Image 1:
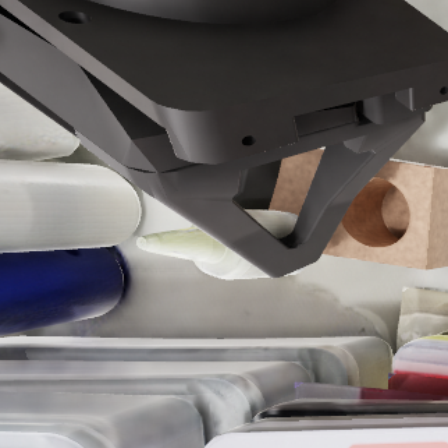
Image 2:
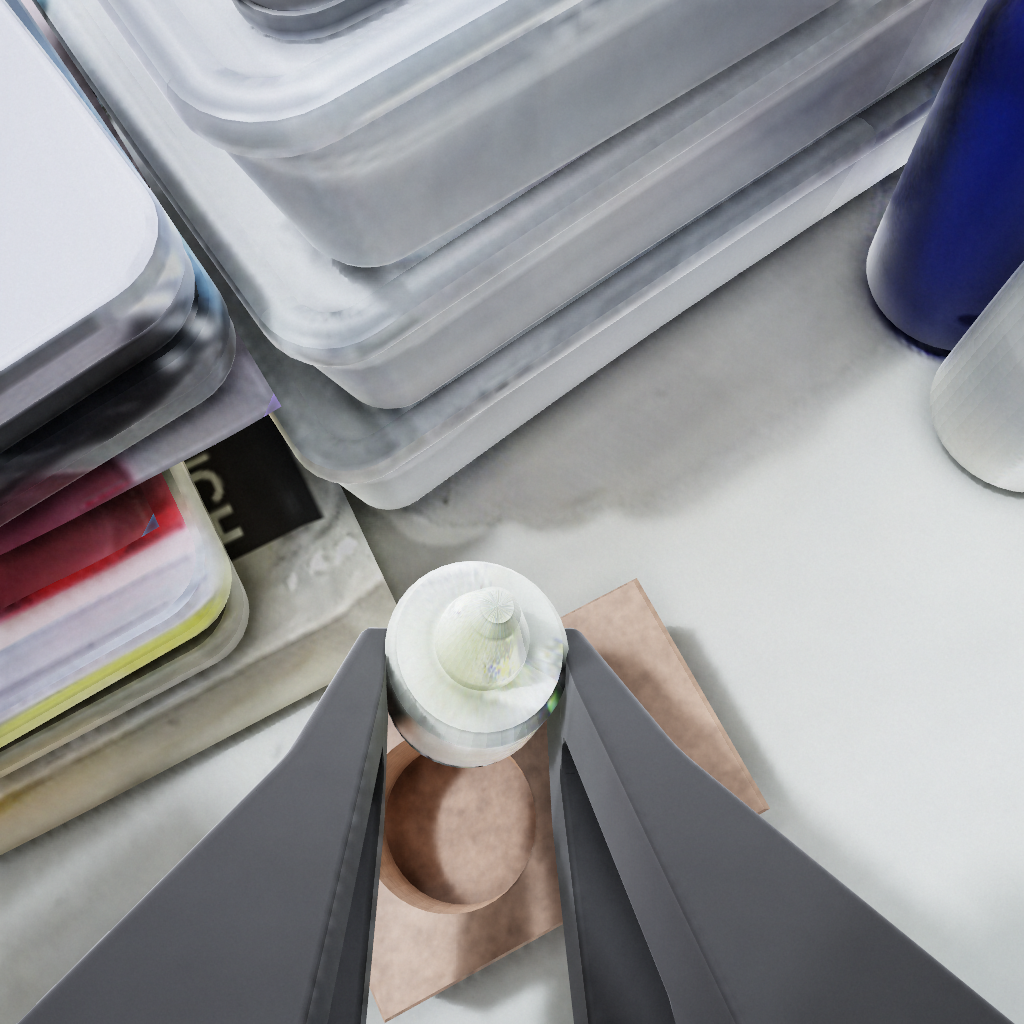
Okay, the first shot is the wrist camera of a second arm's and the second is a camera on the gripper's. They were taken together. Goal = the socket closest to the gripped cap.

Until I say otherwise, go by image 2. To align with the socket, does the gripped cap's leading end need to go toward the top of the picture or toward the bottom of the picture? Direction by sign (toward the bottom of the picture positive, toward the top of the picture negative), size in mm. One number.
17.1
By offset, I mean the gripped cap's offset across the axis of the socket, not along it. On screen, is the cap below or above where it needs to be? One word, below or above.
above
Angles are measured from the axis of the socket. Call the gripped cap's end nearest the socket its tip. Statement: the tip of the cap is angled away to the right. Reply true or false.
false
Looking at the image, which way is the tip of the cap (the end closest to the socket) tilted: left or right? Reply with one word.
left
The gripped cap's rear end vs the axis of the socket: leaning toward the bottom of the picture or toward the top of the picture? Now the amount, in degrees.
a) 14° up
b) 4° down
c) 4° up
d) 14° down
c
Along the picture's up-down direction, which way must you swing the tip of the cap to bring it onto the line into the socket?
Upward
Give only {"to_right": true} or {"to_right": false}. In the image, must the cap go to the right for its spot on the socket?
{"to_right": false}
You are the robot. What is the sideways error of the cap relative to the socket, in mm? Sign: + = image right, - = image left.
+4.7 mm
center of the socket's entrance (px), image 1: [374, 212]
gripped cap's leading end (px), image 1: [286, 243]
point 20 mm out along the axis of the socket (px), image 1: [334, 212]
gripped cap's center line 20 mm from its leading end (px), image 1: [221, 244]
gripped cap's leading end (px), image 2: [463, 685]
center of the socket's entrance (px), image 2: [447, 819]
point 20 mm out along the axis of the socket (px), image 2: [431, 816]
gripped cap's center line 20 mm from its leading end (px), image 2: [475, 648]
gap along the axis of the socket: 24.9 mm
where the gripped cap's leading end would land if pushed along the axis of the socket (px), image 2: [478, 708]
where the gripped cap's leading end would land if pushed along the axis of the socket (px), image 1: [341, 239]
